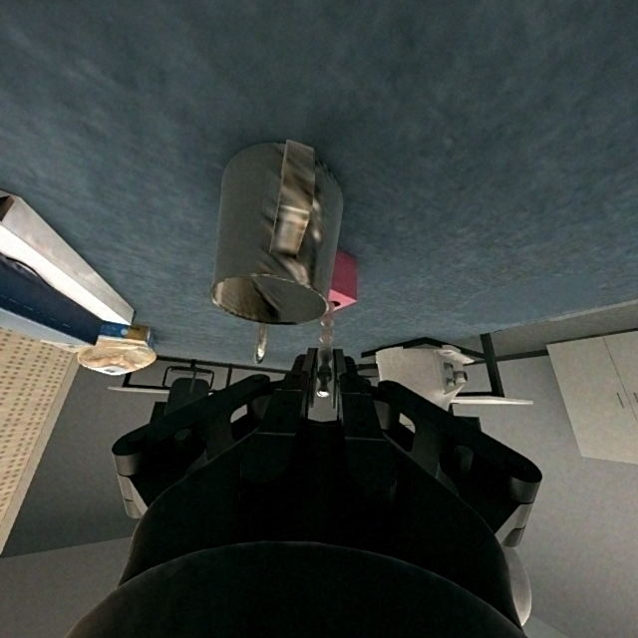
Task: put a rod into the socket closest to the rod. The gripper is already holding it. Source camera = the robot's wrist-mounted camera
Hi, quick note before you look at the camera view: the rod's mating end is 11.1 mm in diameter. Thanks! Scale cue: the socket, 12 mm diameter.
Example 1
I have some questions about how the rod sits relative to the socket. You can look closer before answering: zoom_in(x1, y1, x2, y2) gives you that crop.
zoom_in(270, 260, 370, 360)
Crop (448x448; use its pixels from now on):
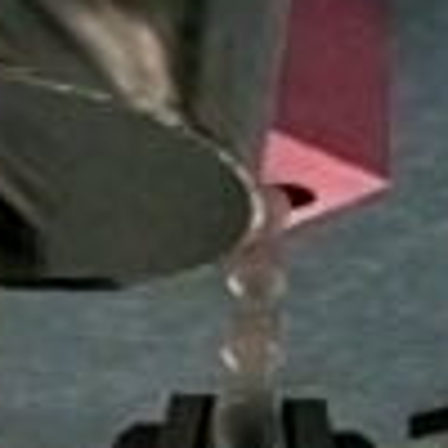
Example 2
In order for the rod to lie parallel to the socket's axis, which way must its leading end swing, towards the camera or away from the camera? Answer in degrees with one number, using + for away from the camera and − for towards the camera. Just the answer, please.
-19
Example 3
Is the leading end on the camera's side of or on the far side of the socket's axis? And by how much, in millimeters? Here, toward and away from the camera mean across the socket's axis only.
2 mm to the camera's side
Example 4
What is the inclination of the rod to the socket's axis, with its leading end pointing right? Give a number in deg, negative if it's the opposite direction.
1
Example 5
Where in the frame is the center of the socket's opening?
(284, 197)
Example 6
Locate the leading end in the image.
(262, 201)
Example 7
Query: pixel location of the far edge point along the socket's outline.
(283, 209)
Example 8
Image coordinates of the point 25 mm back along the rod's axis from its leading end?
(256, 304)
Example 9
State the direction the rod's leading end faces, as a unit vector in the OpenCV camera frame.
[0.07, -0.77, 0.64]
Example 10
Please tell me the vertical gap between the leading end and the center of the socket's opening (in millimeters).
2
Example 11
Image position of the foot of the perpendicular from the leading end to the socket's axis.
(284, 206)
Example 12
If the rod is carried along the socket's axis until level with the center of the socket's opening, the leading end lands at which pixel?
(262, 191)
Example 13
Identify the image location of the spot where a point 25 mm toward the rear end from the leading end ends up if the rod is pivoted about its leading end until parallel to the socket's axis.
(258, 324)
